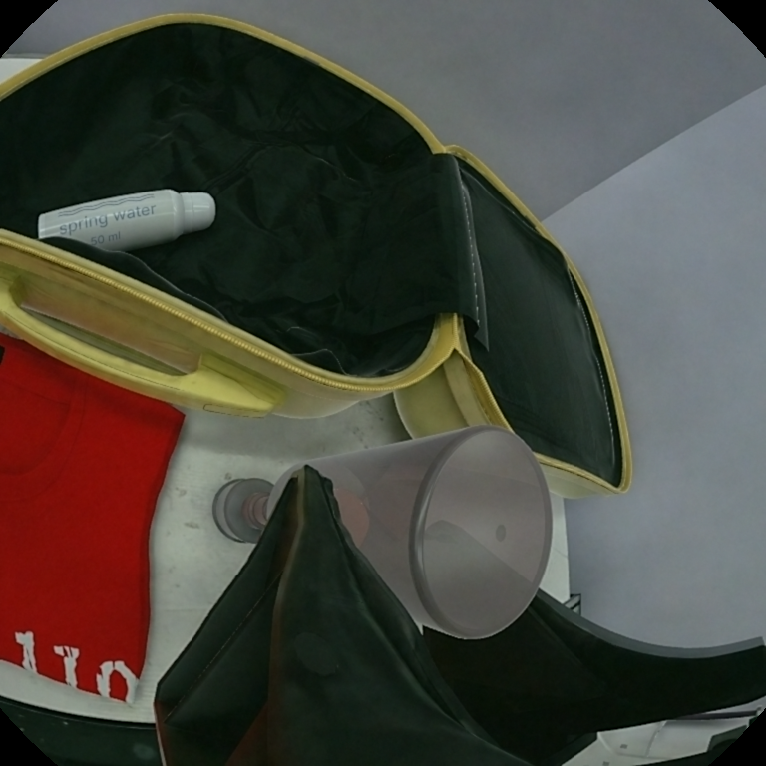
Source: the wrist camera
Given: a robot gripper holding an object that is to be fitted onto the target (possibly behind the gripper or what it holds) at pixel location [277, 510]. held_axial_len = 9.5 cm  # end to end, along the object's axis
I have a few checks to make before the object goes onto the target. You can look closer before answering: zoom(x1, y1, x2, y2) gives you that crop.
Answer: zoom(250, 400, 450, 600)
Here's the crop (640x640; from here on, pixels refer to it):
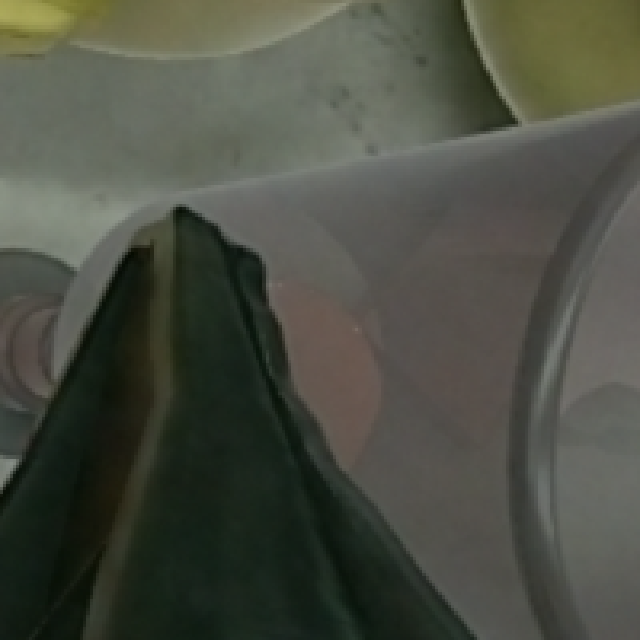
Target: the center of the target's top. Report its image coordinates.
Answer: (88, 353)
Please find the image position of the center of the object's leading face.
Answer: (228, 364)
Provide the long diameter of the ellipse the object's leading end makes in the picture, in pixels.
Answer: 351 px
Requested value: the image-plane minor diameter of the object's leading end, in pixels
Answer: 328 px
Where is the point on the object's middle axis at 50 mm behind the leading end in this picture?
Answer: (436, 395)
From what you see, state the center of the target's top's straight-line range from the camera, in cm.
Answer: 18.2 cm
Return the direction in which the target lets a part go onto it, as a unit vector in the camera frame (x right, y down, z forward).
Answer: [-0.57, 0.33, 0.75]
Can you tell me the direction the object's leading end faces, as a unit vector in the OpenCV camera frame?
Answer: [-0.56, 0.26, 0.79]
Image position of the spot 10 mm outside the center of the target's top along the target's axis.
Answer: (108, 353)
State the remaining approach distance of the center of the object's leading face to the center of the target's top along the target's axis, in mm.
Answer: 31 mm
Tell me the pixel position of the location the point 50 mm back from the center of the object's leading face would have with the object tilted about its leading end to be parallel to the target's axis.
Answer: (442, 356)
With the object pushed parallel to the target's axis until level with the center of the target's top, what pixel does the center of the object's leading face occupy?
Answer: (147, 365)
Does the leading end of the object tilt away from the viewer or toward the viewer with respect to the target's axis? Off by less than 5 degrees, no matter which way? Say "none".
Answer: none
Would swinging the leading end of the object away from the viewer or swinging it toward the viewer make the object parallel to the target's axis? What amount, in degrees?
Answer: toward, 1 degree
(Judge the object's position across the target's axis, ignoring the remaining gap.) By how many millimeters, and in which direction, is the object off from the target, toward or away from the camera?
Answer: 10 mm away from the camera
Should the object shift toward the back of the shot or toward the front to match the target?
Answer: Toward the front
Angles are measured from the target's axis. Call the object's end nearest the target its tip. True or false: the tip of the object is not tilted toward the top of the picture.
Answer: False
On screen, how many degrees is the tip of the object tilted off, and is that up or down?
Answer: 4°, up
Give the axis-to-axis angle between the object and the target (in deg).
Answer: 5 degrees
